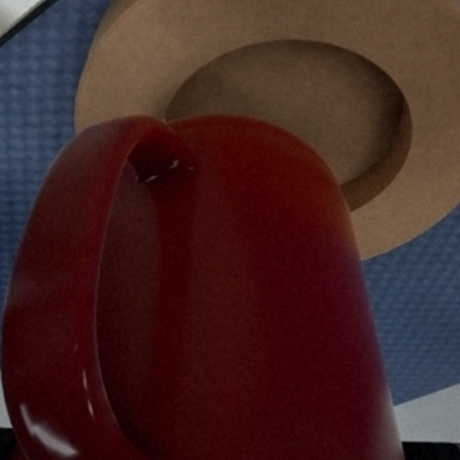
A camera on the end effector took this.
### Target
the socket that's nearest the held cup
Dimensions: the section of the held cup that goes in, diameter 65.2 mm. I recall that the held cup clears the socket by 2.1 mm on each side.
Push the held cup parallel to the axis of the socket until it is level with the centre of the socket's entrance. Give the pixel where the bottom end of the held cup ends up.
(222, 158)

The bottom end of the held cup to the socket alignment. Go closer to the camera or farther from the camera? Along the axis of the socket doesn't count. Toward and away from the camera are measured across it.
Closer

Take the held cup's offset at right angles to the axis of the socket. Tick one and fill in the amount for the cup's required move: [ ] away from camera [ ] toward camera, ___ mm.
Toward camera, 5 mm

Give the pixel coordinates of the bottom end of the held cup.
(220, 203)

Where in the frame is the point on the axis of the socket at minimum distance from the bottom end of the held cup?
(289, 189)

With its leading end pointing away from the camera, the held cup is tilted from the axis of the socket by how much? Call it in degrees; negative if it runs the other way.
2

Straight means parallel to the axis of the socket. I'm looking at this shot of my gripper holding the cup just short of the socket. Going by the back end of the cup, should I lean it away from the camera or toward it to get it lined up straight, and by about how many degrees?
Away from the camera, 2°

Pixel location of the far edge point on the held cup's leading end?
(226, 278)

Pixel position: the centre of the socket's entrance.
(285, 144)

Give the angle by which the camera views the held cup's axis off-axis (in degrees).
46°

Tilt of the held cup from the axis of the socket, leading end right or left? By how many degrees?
0°

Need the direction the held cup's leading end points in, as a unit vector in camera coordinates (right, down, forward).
[0.02, -0.59, 0.81]

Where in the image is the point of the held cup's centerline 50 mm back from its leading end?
(213, 387)
